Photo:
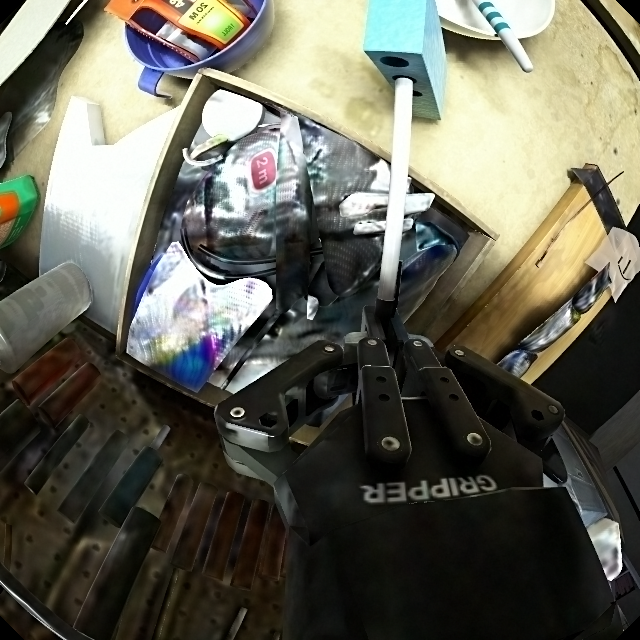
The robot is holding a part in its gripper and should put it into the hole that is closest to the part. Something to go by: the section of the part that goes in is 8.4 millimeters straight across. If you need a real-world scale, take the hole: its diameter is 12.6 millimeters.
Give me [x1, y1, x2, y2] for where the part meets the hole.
[360, 40, 460, 140]
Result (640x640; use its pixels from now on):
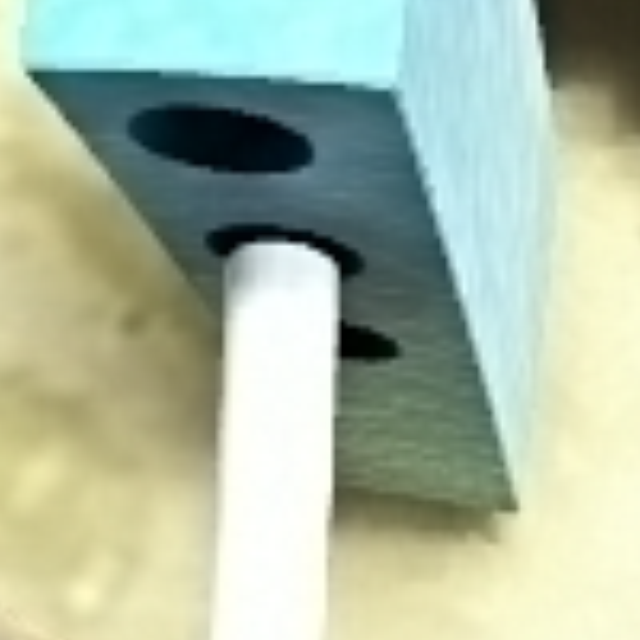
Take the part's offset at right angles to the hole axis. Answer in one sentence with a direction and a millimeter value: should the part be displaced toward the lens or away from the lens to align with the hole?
It should be displaced 4 mm away from the lens.
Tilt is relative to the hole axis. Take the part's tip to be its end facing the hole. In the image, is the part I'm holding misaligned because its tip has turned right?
No
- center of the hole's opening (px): (284, 252)
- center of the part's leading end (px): (282, 260)
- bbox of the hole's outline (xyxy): [204, 225, 366, 279]
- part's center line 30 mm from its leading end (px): (265, 612)
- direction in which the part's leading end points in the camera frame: [0.06, -0.92, -0.39]
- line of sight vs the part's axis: 65.9°
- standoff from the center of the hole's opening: 2 mm
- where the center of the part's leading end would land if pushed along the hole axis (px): (285, 239)
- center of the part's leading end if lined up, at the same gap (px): (282, 274)
